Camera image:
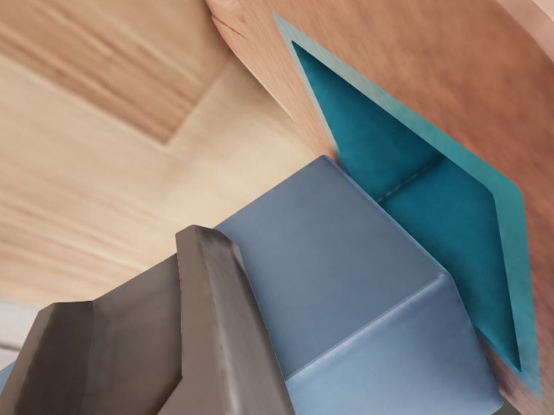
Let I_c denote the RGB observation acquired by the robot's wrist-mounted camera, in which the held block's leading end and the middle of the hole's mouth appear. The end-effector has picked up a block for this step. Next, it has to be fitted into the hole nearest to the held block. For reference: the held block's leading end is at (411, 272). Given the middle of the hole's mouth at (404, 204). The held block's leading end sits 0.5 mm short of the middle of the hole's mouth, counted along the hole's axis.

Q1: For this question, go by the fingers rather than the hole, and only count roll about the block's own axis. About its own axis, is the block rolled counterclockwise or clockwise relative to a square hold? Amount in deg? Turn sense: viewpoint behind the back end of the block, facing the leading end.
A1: 6.0° counterclockwise
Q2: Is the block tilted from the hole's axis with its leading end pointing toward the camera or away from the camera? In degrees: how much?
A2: 0.9° toward
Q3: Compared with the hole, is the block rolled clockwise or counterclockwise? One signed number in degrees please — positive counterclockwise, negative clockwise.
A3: 7.3
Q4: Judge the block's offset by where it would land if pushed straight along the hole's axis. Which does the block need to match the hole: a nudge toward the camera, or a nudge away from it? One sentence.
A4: It needs a nudge toward the camera.
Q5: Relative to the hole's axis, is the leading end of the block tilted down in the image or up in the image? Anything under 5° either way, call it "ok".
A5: ok
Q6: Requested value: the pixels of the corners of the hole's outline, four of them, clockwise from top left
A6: (289, 38), (494, 192), (521, 373), (365, 209)
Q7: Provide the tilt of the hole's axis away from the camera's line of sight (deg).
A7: 76.5
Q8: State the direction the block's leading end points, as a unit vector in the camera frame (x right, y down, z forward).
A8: [0.83, -0.56, 0.01]
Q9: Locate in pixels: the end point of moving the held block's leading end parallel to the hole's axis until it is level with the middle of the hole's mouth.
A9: (414, 270)
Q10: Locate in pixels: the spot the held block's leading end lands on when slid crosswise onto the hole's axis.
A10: (400, 206)
